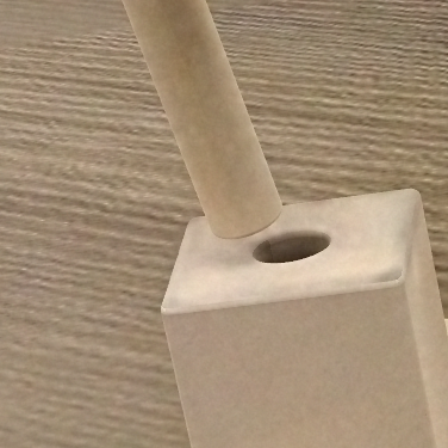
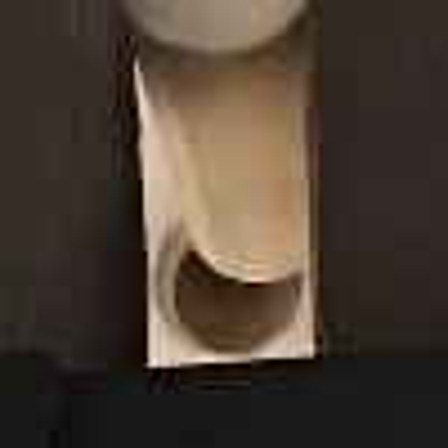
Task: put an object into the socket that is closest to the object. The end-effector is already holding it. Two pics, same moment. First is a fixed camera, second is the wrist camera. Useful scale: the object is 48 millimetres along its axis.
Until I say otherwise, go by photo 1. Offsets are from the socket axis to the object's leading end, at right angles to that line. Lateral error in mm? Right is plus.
-4.6 mm
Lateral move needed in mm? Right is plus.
4.6 mm
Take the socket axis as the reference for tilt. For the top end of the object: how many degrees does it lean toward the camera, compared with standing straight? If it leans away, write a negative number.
+6°
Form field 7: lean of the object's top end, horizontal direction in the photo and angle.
Left, 8°
